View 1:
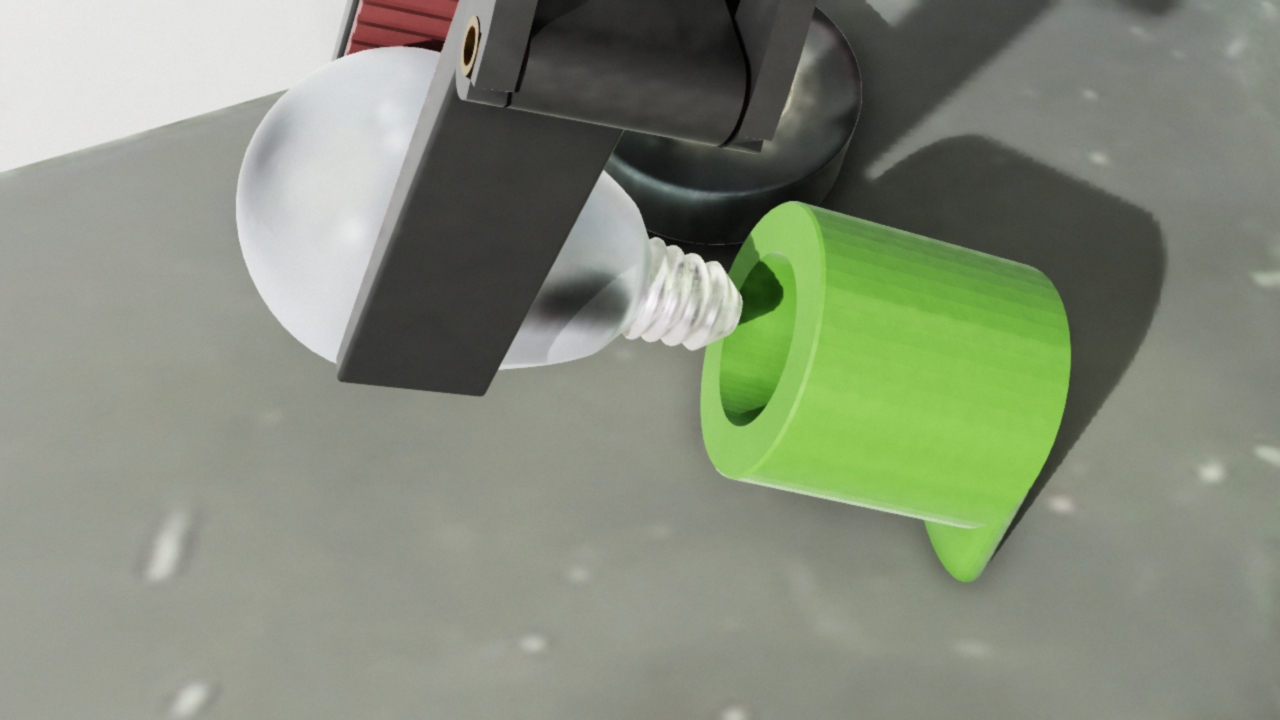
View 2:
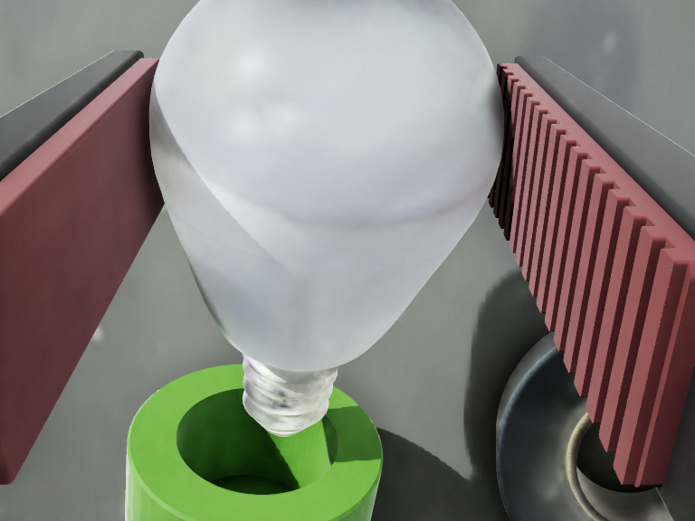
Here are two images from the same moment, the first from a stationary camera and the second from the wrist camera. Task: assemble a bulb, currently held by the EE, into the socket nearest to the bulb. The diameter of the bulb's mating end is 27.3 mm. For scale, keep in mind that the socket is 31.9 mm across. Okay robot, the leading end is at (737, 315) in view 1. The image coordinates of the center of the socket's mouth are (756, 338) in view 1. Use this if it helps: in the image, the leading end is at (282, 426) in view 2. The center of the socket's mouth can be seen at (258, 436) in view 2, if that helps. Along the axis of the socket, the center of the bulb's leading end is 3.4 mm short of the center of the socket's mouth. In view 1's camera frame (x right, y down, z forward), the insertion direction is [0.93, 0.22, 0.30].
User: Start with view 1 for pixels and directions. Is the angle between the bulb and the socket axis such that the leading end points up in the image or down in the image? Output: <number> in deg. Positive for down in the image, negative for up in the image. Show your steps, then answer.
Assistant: Leading end at (737, 315)
50 mm back along its center line: (470, 234)
If it were straight, that would be at (464, 248)
The difference has a component of 14.2 px up in the image
At about 6.04 px/mm, that's 14.2 / 6.04 = 2.4 mm
Its back end leans asin(2.4 / 50) = 3° that way, so its leading end points down in the image
Answer: 3
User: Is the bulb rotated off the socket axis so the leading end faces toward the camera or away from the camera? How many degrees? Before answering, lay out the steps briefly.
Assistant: Leading end at (737, 315)
50 mm back along its center line: (470, 234)
If it were straight, that would be at (464, 248)
The difference has a component of 2.4 px toward the camera
At about 1.02 px/mm, that's 2.4 / 1.02 = 2.4 mm
Its back end leans asin(2.4 / 50) = 3° that way, so its leading end points away from the camera
Answer: away, 3°
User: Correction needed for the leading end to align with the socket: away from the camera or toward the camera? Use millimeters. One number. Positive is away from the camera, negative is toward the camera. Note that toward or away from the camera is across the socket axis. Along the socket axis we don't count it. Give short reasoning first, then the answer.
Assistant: View 1: leading end at (737, 315), socket at (756, 338)
View 2: leading end at (282, 426), socket at (258, 436)
Let g be the gap along the axis, d the offset away from view 1's camera, and s the offset downward in view 1
s ≈ -3.1 mm
In view 1 it looks 4.2 mm out along the axis: 0.93 g + 0.37 d = 4.2
In view 2 it looks 4.3 mm across the axis (right is positive): 0.73 d - 0.68 s = 4.3
Solving: g = 3.3 mm, d = 3.0 mm
Answer: -3.0
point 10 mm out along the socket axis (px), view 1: (703, 325)
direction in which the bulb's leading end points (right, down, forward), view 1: [0.90, 0.26, 0.34]
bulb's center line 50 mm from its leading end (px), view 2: (314, 197)
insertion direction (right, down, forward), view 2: [-0.15, 0.88, 0.44]
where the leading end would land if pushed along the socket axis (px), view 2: (280, 439)
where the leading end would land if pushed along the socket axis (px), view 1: (754, 320)
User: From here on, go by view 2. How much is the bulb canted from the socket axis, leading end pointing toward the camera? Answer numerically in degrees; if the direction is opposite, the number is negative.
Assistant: -4
